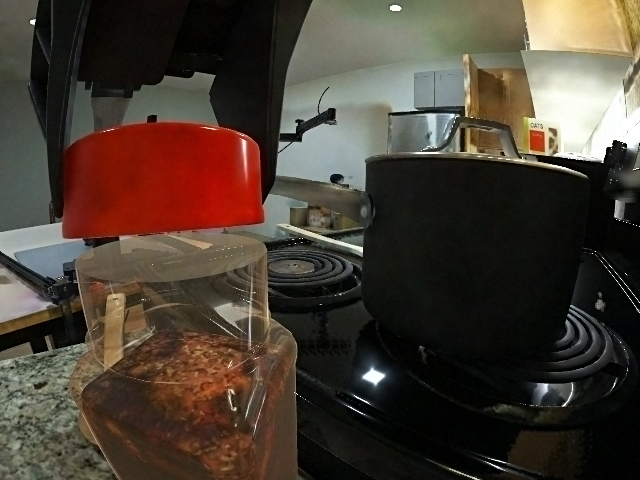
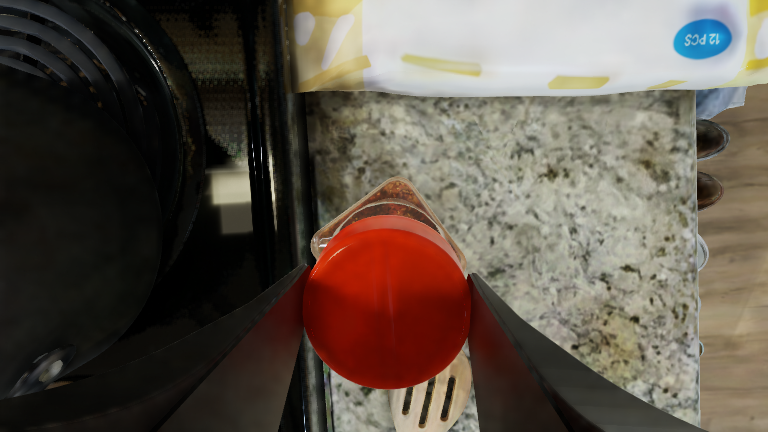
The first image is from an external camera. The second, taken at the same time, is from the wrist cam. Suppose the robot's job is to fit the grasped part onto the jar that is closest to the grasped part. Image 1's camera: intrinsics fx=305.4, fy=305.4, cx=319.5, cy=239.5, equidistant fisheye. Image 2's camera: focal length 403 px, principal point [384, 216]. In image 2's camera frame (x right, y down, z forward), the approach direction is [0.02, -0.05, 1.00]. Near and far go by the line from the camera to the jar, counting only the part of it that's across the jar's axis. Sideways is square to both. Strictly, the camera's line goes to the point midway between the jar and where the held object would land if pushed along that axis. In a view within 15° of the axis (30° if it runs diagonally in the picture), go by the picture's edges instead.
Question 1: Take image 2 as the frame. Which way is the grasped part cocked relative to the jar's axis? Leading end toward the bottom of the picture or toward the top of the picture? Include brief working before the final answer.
Leading end at [388, 289]
20 mm back along its center line: [386, 311]
If it were straight, that would be at [387, 303]
The difference has a component of 8.2 px toward the bottom of the picture
At about 3.02 px/mm, that's 8.2 / 3.02 = 2.7 mm
Its rear end leans asin(2.7 / 20) = 8° that way, so its leading end points toward the top of the picture
Answer: Up
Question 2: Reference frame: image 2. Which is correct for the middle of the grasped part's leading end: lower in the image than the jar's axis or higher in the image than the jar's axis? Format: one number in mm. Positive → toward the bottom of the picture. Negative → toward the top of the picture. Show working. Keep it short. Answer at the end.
Leading end at [388, 289], jar at [389, 269]
Gap along the axis ≈ 4.0 mm
Pushed straight on, it lands at [388, 286]
Its miss has a component of 17.2 px toward the bottom of the picture
Scale that way ≈ 2.57 px/mm
Offset = 17.2 / 2.57 = 6.7 mm
Answer: 6.7
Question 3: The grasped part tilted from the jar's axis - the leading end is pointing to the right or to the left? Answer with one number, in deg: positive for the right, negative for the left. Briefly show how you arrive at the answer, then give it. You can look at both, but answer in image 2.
Leading end at [388, 289]
20 mm back along its center line: [386, 311]
If it were straight, that would be at [387, 303]
The difference has a component of 0.8 px to the left
At about 3.06 px/mm, that's 0.8 / 3.06 = 0.3 mm
Its rear end leans asin(0.3 / 20) = 1° that way, so its leading end points to the right
Answer: 1
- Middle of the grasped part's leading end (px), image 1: [163, 229]
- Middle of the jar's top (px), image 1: [170, 248]
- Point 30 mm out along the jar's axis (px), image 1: [169, 130]
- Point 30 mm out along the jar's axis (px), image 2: [388, 287]
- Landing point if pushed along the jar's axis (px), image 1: [164, 243]
